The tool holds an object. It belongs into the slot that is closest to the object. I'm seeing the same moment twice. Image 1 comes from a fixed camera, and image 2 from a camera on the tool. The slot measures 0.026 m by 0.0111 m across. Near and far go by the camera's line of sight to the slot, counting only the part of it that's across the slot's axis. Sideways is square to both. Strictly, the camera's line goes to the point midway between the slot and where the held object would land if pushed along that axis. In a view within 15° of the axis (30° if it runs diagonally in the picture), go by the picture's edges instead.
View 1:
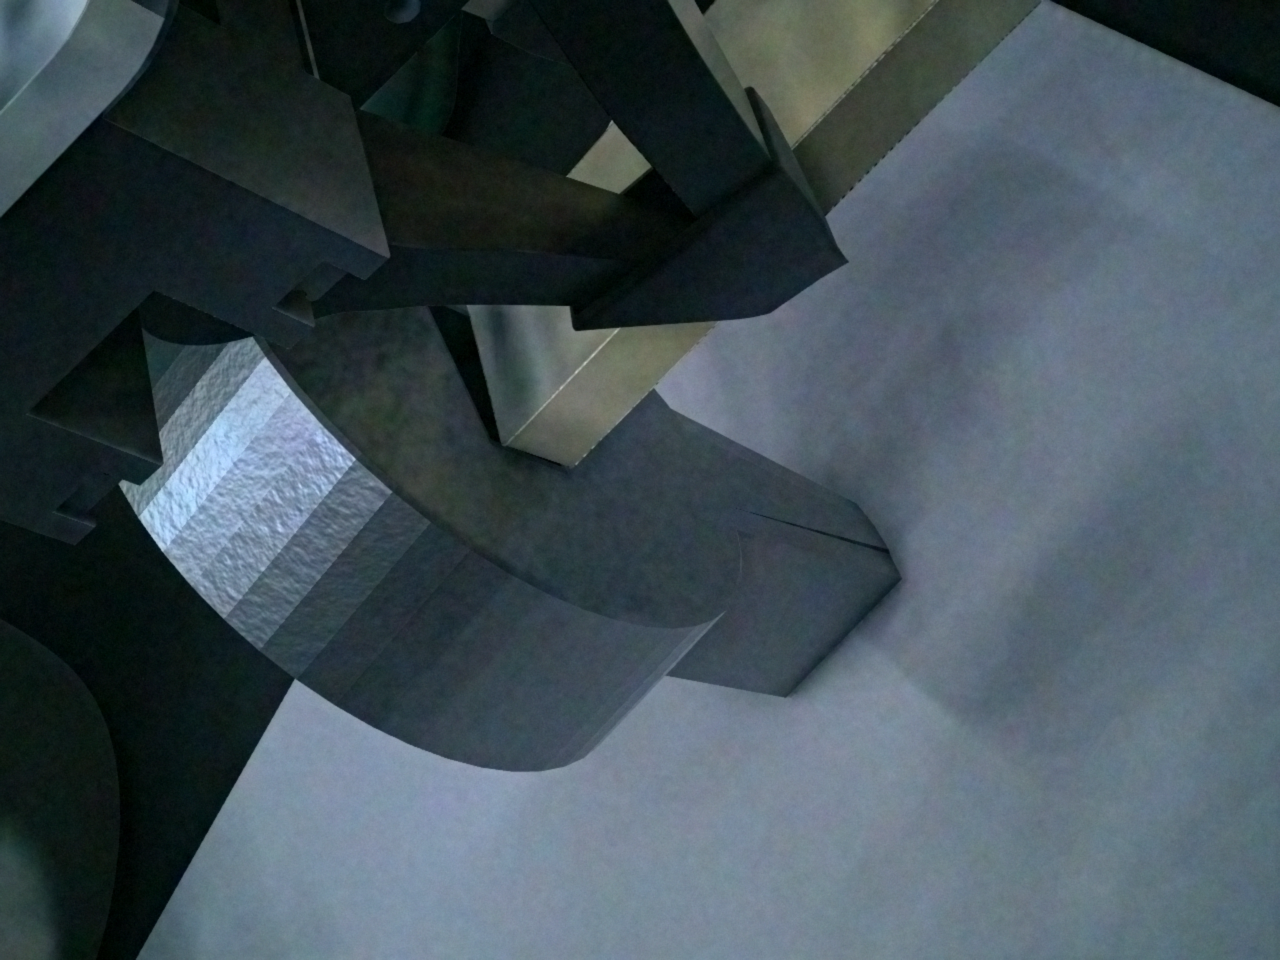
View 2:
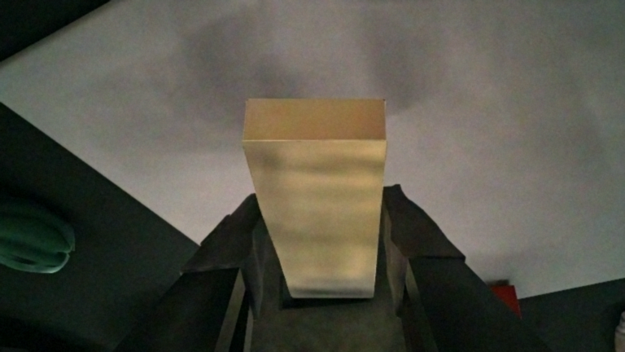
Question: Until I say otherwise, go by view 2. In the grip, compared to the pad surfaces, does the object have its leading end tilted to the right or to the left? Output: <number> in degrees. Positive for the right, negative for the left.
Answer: 1

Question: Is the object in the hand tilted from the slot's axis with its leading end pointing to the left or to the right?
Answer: left

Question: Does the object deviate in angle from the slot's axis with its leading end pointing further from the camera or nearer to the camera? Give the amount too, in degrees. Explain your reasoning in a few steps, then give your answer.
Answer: If it were straight, the object would be seen about 29° from end-on
It's seen about 22° from end-on
Its back end leans 29 - 22 = 7° nearer to the camera, so its leading end points further from the camera
Final answer: 7° further

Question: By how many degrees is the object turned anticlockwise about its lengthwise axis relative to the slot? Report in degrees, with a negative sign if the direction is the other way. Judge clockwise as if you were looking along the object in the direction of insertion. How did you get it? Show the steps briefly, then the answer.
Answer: Across its leading end, its midline runs from [292, 282] to [373, 282]
Matched to the slot, that would run from [292, 284] to [373, 281]
So it's rolled about 2° clockwise
Final answer: -2

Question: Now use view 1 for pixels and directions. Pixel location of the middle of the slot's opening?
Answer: [491, 380]

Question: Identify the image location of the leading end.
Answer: [515, 382]

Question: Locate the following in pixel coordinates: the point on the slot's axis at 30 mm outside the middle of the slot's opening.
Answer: [649, 192]

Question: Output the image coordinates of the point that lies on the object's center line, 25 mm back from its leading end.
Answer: [646, 242]

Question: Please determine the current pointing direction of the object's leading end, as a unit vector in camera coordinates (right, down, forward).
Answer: [-0.61, 0.60, 0.52]

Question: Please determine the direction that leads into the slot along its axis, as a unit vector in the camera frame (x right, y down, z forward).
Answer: [-0.62, 0.69, 0.38]

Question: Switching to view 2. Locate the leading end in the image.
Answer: [332, 282]

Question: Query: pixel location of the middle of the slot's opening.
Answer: [323, 288]

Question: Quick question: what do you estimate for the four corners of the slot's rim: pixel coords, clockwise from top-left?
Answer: [283, 276], [364, 267], [366, 300], [282, 309]

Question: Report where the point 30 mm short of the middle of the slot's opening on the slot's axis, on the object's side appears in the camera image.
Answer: [300, 238]

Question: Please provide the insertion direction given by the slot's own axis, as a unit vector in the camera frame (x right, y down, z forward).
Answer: [0.22, 0.59, 0.77]

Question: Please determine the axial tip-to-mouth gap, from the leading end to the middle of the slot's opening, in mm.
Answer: 2.8

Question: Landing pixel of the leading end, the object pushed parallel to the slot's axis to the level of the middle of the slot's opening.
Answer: [334, 286]

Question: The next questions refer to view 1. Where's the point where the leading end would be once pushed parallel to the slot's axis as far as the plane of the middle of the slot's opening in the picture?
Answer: [501, 399]
